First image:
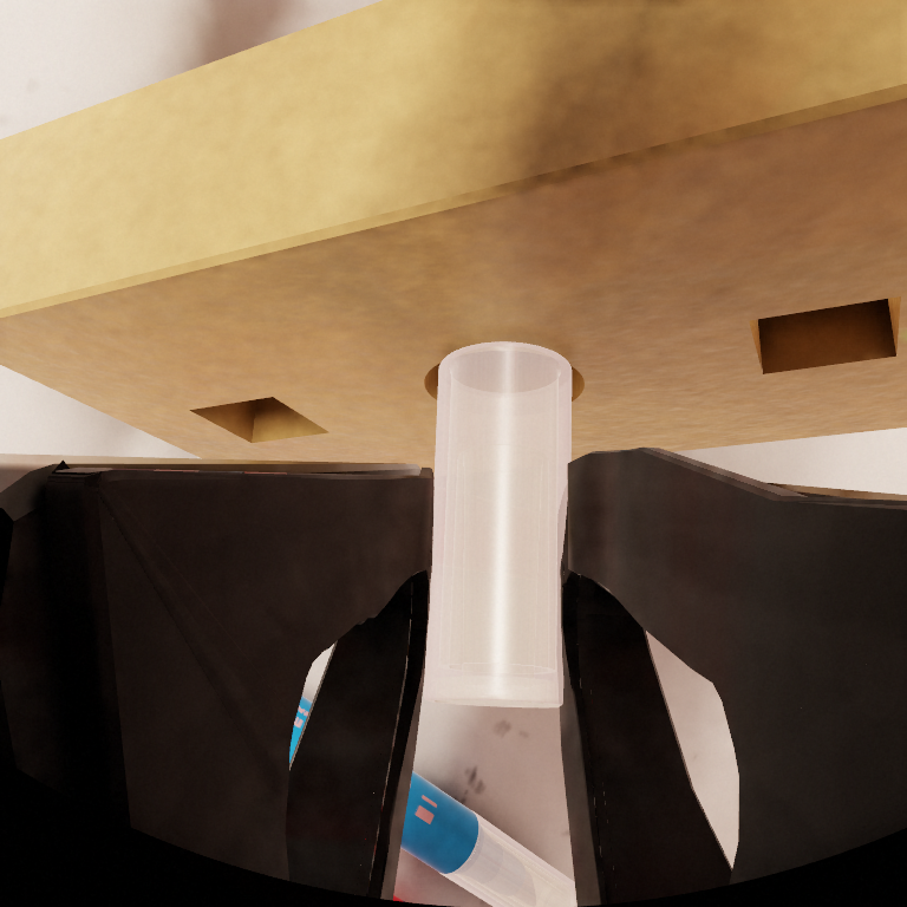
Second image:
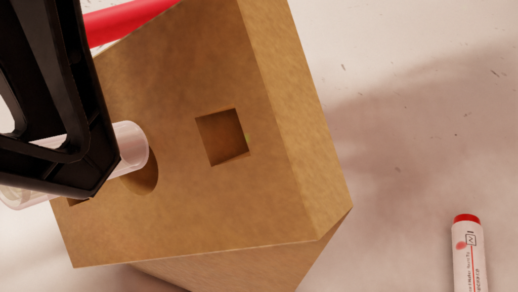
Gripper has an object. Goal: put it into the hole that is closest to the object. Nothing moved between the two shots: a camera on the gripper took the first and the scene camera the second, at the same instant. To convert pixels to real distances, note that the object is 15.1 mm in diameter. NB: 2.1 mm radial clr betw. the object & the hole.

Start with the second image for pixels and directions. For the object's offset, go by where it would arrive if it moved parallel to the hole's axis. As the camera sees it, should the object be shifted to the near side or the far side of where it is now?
the far side

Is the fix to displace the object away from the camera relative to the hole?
Yes

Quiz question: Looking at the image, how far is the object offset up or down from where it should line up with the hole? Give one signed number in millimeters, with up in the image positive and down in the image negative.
+6.1 mm

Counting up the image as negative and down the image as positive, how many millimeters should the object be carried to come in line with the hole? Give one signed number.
+6.1 mm

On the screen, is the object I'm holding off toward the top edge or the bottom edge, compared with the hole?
top
